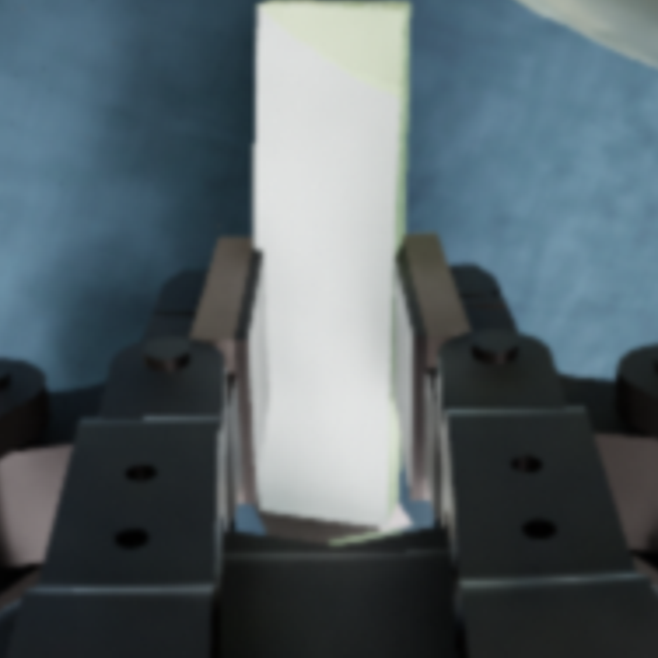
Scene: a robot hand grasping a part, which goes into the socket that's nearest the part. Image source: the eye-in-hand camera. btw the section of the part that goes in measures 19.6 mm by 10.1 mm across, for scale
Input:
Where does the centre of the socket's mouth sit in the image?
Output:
[331, 514]
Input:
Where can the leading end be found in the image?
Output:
[330, 505]
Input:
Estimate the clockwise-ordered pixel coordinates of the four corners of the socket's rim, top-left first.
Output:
[251, 502], [385, 479], [413, 524], [272, 550]
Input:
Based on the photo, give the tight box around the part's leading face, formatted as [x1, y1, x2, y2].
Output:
[258, 481, 400, 531]
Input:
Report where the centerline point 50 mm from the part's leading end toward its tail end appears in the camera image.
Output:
[334, 185]
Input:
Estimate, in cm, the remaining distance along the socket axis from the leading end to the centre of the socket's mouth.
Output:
0.35 cm
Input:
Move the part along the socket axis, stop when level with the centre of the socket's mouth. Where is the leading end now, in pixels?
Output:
[329, 523]
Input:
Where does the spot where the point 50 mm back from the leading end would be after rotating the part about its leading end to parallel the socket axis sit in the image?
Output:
[337, 200]
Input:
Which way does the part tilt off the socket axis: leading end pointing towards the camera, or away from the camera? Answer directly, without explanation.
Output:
towards
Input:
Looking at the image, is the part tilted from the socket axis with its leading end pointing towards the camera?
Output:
yes
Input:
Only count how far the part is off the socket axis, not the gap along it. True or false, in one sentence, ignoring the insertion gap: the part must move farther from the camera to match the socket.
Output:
True, it must move farther from the camera.
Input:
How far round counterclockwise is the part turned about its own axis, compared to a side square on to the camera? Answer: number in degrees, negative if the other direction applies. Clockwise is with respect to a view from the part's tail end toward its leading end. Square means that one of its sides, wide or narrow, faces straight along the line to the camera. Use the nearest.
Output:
-14
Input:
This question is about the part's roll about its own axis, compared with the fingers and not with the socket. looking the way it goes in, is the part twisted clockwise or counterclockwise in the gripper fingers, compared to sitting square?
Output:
clockwise
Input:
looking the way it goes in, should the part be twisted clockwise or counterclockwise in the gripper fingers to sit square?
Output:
counterclockwise
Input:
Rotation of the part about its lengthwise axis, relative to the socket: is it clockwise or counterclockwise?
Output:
clockwise
